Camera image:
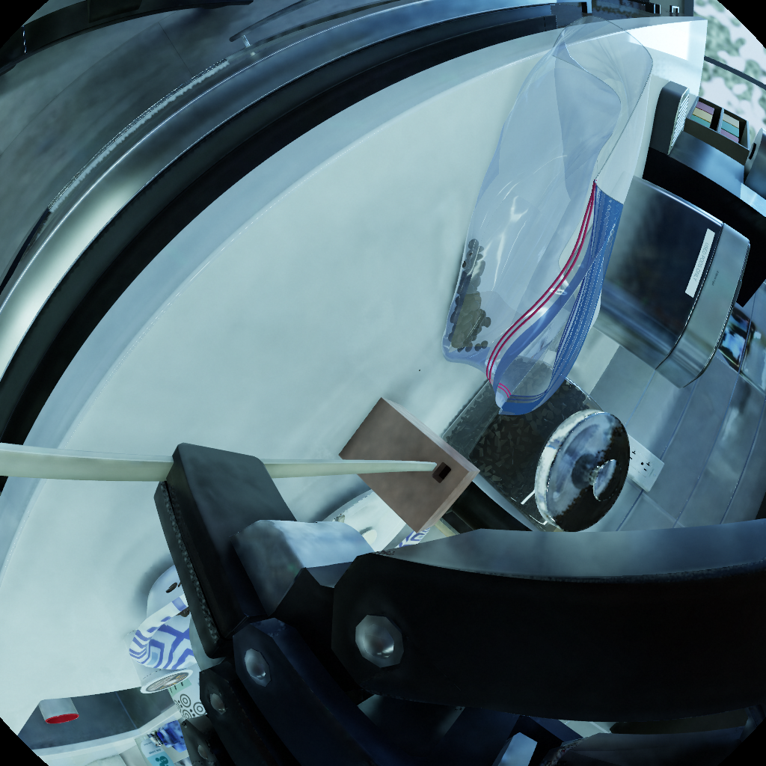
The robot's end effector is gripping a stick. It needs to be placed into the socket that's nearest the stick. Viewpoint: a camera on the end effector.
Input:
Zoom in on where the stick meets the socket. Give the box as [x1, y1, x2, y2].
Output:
[390, 420, 490, 520]
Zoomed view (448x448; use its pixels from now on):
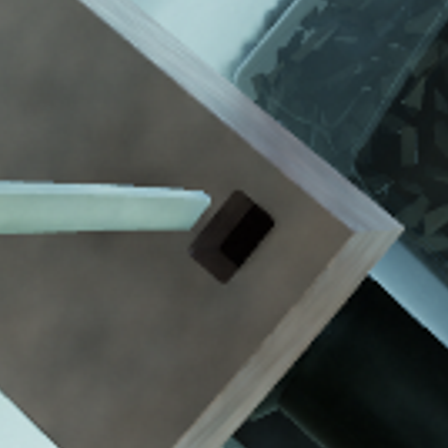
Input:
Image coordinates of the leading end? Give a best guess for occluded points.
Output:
(195, 210)
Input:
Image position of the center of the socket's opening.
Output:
(230, 236)
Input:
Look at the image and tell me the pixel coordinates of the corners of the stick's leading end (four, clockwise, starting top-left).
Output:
(201, 190), (212, 198), (190, 230), (179, 221)
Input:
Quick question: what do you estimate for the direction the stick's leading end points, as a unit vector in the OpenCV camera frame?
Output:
[0.44, 0.19, 0.88]
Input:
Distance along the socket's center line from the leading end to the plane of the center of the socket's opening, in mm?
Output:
4.1 mm
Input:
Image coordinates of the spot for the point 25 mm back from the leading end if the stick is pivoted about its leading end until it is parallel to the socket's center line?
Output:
(131, 210)
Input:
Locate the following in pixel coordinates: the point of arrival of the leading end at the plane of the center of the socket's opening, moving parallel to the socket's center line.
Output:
(205, 210)
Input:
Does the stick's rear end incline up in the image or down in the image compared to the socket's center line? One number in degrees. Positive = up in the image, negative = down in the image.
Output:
-1.8
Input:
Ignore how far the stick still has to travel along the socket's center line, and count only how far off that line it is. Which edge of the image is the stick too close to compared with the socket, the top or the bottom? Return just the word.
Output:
top
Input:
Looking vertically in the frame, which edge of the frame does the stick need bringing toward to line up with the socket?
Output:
The bottom edge
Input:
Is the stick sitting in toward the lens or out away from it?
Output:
out
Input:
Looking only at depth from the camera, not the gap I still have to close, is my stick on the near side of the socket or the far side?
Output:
It's on the far side.
